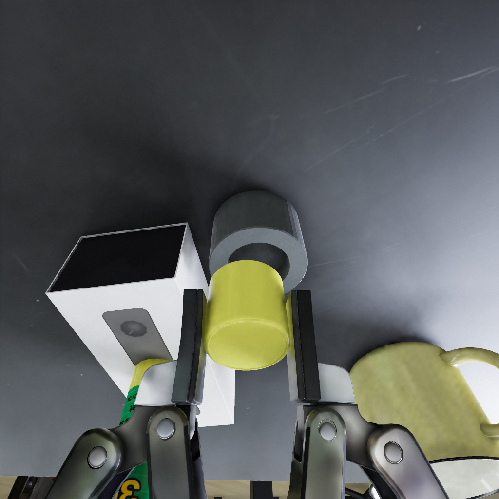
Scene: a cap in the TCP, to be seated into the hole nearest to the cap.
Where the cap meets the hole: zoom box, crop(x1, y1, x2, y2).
crop(100, 160, 370, 430)
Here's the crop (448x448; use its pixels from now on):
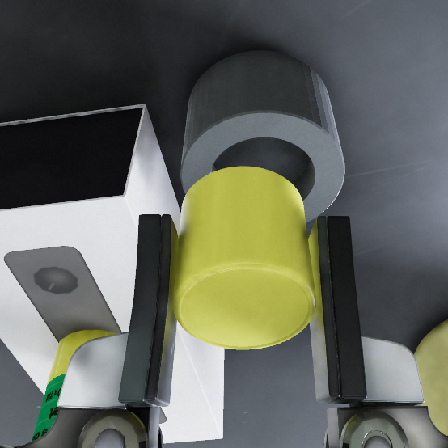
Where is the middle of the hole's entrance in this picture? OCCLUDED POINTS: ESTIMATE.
(262,178)
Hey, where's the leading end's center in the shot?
(242,212)
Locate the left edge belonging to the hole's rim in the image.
(210,180)
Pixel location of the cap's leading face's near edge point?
(240,165)
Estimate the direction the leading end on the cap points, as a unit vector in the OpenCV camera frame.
[-0.02, -0.61, 0.79]
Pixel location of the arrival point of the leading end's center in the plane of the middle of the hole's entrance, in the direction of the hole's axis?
(241,146)
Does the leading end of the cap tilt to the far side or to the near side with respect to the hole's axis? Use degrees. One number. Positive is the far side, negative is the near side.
1.2
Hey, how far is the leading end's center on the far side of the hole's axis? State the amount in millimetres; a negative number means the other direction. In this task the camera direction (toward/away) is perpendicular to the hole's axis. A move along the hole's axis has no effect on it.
-12.6
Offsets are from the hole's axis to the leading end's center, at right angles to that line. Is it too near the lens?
Yes
